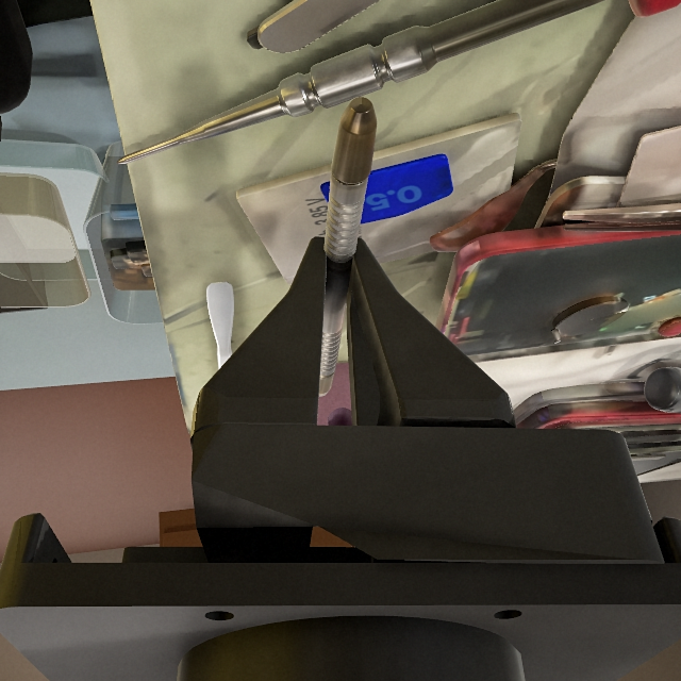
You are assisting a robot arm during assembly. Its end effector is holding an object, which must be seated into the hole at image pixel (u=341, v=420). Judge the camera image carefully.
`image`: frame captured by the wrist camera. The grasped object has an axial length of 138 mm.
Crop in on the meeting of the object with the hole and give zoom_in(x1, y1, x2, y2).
zoom_in(240, 330, 390, 480)
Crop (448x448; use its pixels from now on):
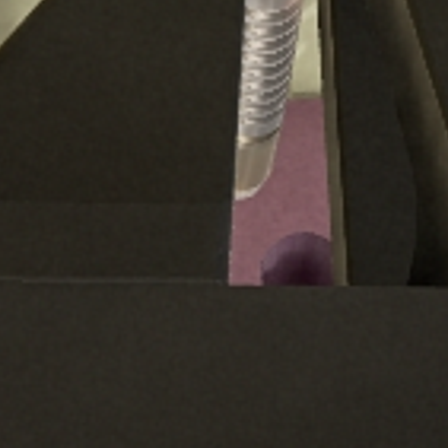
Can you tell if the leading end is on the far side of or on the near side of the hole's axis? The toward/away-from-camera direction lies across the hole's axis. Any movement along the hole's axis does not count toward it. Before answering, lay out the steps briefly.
Leading end at (238,177), hole at (302,271)
Gap along the axis ≈ 42.5 mm
Pushed straight in, it lands at (224,293)
Its miss has a component of 34.1 px to the near side
Scale that way ≈ 6.76 px/mm
Offset = 34.1 / 6.76 = 5.0 mm
Answer: Near side
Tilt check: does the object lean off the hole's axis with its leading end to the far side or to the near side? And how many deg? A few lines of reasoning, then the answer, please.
If it were straight, the object would be seen about 22° from end-on
It's seen about 22° from end-on
Its rear end leans 22 - 22 = 0°
Answer: 0°
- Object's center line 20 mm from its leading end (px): (247,111)
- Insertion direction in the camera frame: [-0.07, 0.44, 0.89]
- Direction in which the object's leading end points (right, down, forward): [-0.08, 0.44, 0.90]
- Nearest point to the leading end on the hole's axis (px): (327,153)
